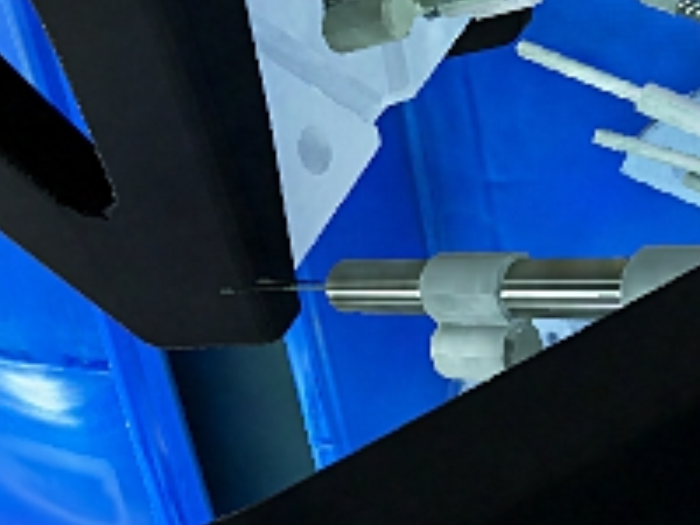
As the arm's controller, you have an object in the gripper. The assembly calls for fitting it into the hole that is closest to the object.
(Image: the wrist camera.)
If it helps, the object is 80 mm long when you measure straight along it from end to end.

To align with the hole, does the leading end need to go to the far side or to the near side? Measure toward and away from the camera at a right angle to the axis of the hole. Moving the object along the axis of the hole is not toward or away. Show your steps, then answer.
Leading end at (231,285), hole at (312,150)
Gap along the axis ≈ 0.1 mm
Pushed straight in, it lands at (230,285)
Its miss has a component of 99.6 px to the near side
Scale that way ≈ 9.3 px/mm
Offset = 99.6 / 9.3 = 10.7 mm
Final answer: far side
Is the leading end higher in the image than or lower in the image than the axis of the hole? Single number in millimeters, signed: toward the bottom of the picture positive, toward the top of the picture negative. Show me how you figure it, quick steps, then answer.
Leading end at (231,285), hole at (312,150)
Gap along the axis ≈ 0.1 mm
Pushed straight in, it lands at (230,285)
Its miss has a component of 121.1 px toward the bottom of the picture
Scale that way ≈ 14.02 px/mm
Offset = 121.1 / 14.02 = 8.6 mm
Final answer: 8.6
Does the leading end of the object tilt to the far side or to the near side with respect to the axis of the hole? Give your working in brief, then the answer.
If it were straight, the object would be seen about 46° from end-on
It's seen about 40° from end-on
Its back end leans 46 - 40 = 6° to the near side, so its leading end points to the far side
Final answer: far side
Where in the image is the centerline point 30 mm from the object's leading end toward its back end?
(593,290)
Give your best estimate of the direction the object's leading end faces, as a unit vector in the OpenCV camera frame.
[-0.61, -0.06, 0.79]
